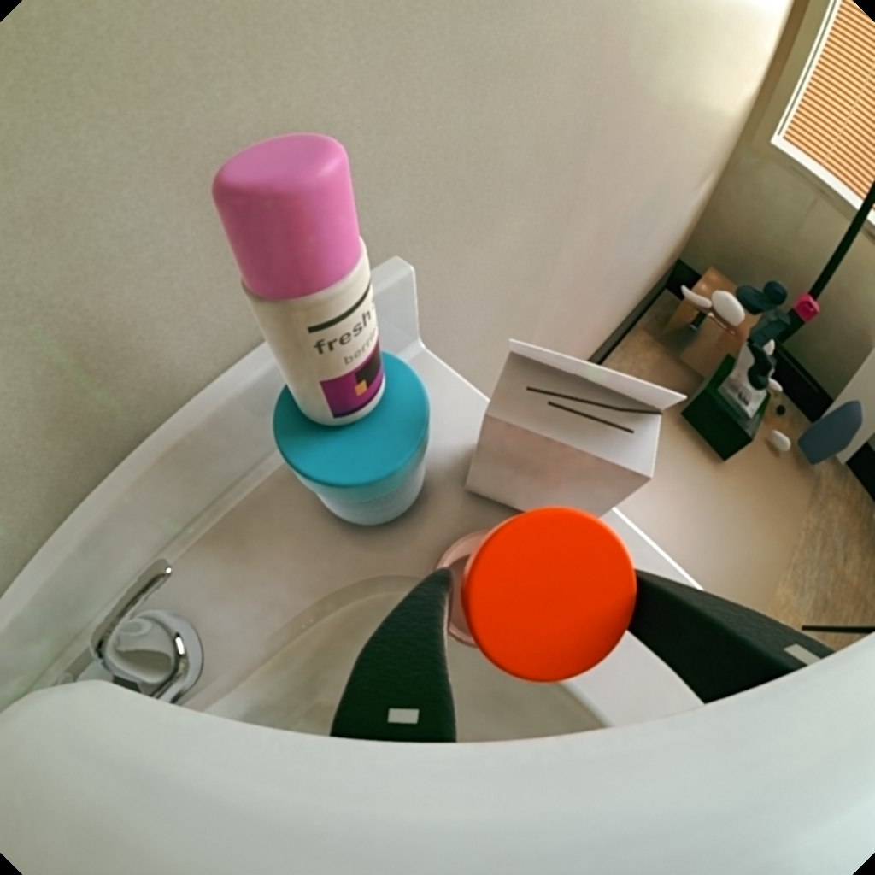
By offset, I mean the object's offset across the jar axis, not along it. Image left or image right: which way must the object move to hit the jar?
Image left

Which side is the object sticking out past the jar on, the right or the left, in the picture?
right

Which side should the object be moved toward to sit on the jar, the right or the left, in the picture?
left

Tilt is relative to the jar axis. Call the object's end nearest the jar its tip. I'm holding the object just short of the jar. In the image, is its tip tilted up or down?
Up

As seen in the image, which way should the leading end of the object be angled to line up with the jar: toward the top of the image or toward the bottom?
bottom

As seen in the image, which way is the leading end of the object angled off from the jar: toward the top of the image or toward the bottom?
top

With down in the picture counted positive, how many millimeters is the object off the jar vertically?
5.4 mm

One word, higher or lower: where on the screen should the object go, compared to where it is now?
higher
